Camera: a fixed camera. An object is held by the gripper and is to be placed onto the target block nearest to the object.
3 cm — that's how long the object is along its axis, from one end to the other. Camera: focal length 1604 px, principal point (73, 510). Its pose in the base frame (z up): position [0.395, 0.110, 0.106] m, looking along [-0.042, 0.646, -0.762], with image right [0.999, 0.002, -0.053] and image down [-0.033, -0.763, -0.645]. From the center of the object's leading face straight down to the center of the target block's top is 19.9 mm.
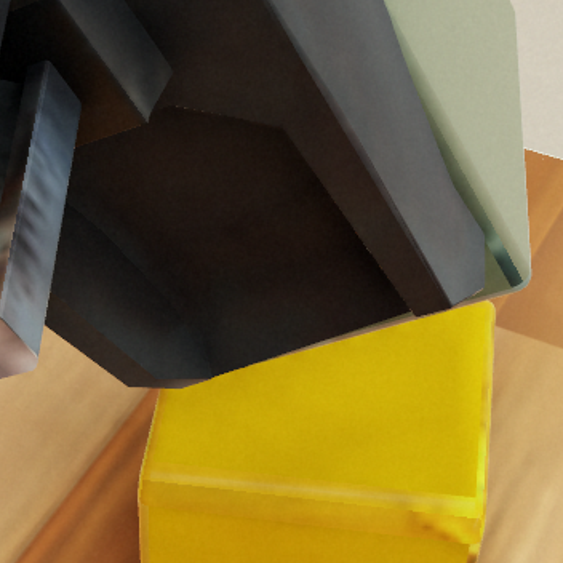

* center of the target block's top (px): (325, 382)
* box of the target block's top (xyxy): [135, 263, 499, 520]
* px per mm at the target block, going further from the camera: 7.9
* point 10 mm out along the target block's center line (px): (333, 298)
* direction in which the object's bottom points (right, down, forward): [0.53, 0.51, 0.68]
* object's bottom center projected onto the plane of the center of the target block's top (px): (331, 380)
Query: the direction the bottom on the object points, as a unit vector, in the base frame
[0.48, 0.05, -0.88]
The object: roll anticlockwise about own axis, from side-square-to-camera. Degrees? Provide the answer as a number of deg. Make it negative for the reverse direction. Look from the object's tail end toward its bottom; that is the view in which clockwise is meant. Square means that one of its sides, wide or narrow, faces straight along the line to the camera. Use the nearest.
-24
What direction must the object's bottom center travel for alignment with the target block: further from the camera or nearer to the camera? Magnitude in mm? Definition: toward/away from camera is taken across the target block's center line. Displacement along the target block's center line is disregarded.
0 mm
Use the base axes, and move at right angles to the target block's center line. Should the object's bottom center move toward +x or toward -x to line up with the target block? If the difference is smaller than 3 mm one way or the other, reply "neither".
neither
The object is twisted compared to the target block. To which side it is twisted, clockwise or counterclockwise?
Counterclockwise
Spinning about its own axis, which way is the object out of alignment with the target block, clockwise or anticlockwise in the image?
It's out anticlockwise.
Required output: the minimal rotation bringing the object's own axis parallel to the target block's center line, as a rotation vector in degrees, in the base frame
[-3, 29, 0]
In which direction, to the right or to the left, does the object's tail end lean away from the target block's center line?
left
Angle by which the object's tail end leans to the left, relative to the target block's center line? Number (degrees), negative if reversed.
28
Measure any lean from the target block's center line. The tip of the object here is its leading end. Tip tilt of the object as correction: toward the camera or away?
As correction, the tip should be tilted 8° toward the camera.
